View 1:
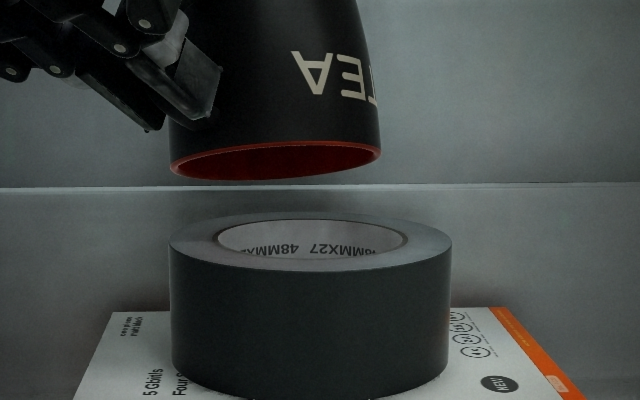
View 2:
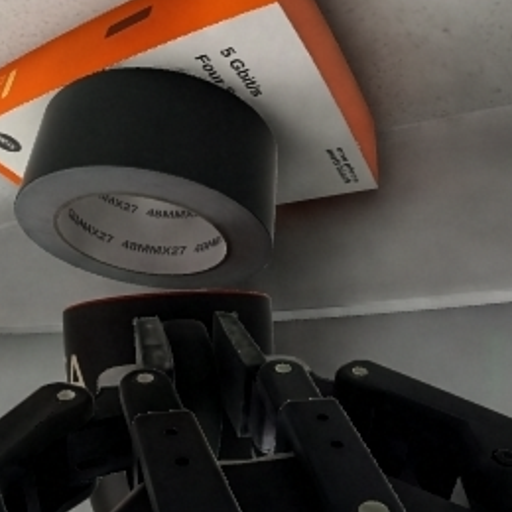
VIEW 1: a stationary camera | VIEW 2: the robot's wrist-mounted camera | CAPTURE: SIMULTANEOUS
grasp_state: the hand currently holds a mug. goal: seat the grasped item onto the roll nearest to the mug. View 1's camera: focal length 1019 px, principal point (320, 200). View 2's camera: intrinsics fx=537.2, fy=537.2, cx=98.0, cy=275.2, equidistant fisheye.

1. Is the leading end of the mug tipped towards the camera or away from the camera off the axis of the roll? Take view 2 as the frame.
towards
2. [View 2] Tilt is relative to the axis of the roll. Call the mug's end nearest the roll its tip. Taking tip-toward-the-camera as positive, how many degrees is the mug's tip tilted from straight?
11 degrees
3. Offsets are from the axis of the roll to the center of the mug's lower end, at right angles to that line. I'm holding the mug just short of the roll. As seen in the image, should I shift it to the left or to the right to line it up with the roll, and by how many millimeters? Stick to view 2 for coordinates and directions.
To the left, 16.0 mm
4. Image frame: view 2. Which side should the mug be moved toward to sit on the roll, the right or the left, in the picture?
left
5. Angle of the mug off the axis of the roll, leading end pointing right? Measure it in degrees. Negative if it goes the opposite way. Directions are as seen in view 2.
-14
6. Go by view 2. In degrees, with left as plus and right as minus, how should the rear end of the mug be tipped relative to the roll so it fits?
+14°
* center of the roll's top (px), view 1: (310, 236)
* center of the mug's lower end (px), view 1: (276, 164)
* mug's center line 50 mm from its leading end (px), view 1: (268, 47)
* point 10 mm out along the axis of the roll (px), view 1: (310, 213)
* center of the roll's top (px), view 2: (141, 240)
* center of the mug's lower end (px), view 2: (166, 306)
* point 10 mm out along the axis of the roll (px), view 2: (137, 260)
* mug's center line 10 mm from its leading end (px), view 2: (168, 329)
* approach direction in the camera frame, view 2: [0.20, -0.91, 0.35]
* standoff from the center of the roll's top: 29.1 mm
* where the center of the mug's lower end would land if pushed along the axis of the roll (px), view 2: (176, 244)
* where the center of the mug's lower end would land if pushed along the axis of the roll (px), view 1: (276, 233)
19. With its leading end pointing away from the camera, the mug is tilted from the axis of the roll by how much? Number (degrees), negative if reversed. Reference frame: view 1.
-17
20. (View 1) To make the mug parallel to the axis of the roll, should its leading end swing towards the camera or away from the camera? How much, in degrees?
away, 17 degrees
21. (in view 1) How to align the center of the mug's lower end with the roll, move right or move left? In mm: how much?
right, 14.0 mm
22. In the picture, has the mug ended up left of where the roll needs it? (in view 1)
Yes
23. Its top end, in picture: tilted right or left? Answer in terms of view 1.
left
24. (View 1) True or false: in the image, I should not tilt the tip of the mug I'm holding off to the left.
False
